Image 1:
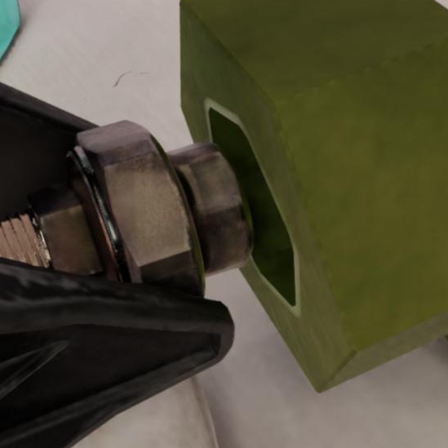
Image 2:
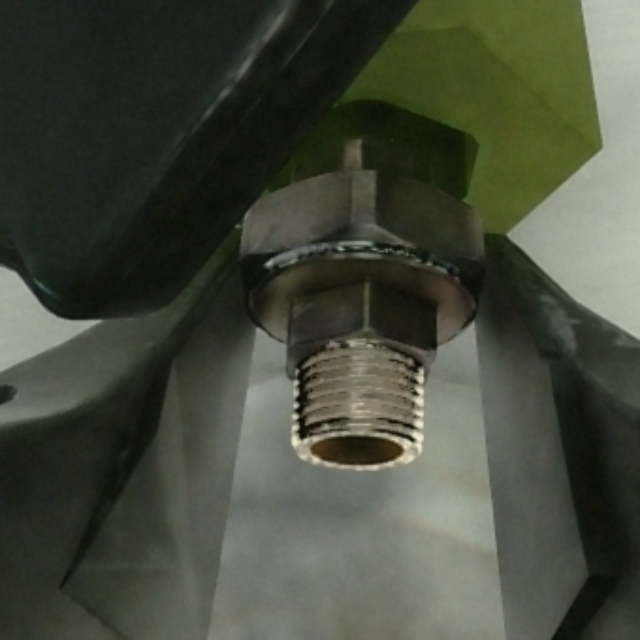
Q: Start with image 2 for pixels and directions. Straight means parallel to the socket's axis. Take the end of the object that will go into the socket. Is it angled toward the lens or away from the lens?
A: Away from the lens

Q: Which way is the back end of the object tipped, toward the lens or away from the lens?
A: Toward the lens

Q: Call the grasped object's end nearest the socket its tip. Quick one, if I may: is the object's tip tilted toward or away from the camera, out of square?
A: Away

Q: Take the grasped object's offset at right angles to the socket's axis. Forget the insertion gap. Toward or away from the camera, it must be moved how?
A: Away from the camera

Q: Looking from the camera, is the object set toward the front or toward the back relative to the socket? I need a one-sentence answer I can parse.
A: It is set toward the front.
